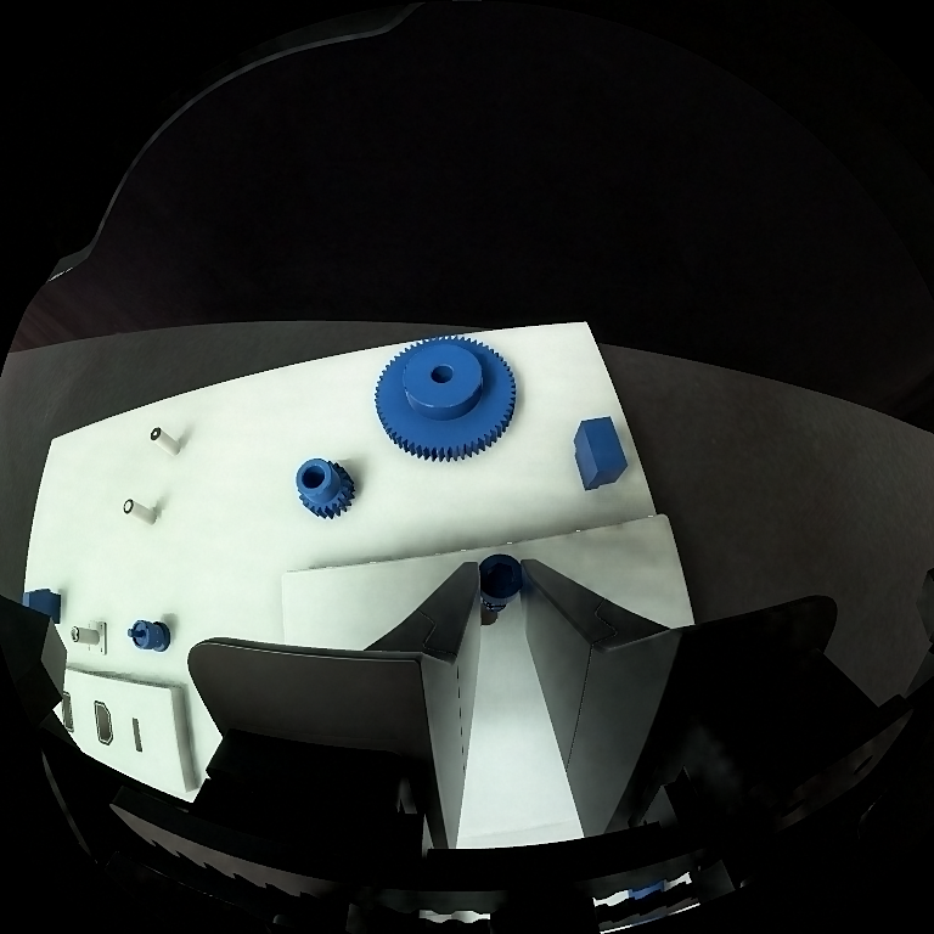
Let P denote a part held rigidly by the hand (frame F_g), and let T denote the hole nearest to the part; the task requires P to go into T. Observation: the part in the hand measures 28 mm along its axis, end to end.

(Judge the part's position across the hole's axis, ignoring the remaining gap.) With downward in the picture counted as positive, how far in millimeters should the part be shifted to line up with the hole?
+4 mm
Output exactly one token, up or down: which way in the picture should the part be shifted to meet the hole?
down
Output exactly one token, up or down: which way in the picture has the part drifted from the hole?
up
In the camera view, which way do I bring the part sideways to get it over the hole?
To the left
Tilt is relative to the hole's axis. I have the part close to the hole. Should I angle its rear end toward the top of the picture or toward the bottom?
Bottom
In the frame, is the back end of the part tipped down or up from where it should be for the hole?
up
